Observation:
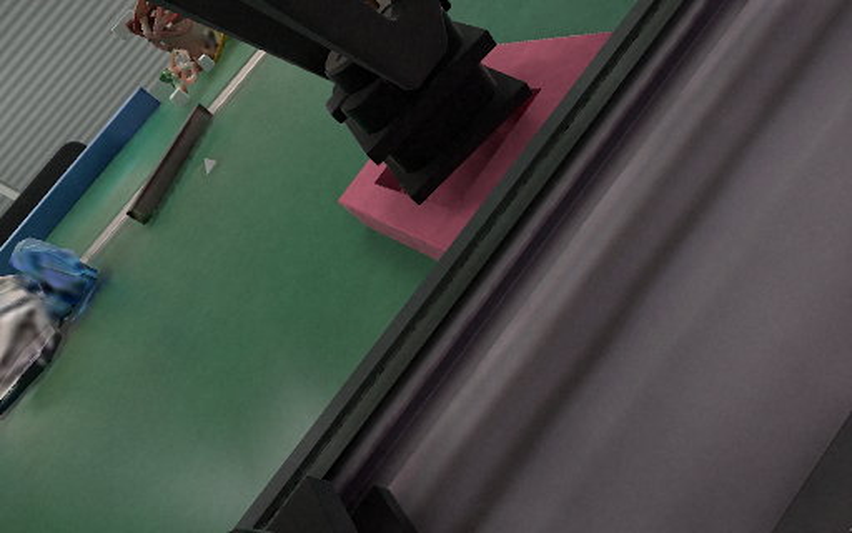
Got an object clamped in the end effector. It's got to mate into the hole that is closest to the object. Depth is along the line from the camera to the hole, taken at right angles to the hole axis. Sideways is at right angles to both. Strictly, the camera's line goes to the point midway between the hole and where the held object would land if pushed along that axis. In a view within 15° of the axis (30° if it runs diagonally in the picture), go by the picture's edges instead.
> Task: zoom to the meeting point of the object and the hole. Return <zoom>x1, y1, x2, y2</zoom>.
<zoom>310, 0, 610, 300</zoom>
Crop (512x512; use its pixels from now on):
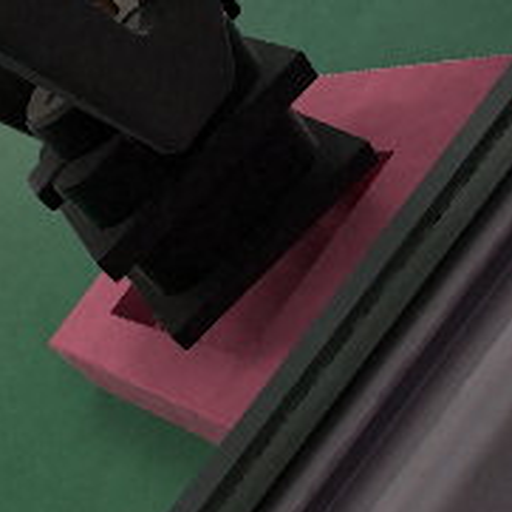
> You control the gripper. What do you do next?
Roll the object 19° counterclockwise, as seen from its back end. Shift the object 1.7 mm left and 3.5 mm away from the camera. Then guide it straight in.
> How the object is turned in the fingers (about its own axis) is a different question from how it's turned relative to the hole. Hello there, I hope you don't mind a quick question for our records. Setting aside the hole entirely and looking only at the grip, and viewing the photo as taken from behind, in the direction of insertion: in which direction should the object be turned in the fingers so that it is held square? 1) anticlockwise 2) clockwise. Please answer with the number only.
1
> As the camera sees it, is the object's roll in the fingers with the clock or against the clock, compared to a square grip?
with the clock
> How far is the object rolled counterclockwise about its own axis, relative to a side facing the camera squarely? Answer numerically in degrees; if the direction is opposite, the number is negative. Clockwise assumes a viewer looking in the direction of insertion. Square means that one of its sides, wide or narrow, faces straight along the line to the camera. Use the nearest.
5
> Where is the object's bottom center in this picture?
(230, 218)
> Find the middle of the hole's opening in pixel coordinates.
(236, 241)
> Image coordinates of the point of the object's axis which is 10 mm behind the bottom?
(195, 176)
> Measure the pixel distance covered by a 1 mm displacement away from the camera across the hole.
2.7
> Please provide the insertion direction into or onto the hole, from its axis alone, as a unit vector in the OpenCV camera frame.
[0.59, 0.51, 0.62]
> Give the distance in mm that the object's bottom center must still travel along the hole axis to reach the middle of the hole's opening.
6.2 mm
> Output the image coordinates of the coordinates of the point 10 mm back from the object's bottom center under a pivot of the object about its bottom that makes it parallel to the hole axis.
(196, 176)
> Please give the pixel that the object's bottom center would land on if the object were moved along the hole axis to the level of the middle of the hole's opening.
(250, 242)
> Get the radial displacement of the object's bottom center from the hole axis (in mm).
3.8 mm
